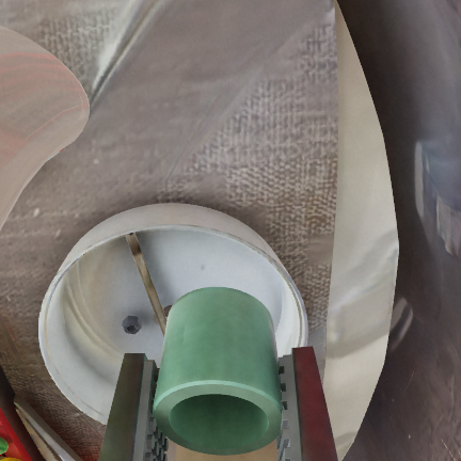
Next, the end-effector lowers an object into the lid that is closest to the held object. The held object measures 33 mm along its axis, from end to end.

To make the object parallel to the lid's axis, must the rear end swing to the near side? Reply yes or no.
Yes
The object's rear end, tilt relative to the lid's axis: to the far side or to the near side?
Far side
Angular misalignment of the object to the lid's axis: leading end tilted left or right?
Right
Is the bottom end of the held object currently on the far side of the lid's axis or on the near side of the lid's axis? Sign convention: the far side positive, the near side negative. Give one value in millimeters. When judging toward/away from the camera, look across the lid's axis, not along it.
-25.1
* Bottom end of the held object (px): (220, 324)
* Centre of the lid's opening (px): (172, 352)
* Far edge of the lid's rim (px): (181, 436)
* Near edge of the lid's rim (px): (160, 227)
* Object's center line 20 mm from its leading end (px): (219, 381)
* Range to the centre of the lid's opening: 14.4 cm
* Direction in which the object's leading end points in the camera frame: [0.07, -0.48, 0.87]
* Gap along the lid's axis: 19.8 mm
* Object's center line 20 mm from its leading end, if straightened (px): (228, 374)
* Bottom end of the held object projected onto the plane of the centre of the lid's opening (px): (214, 287)
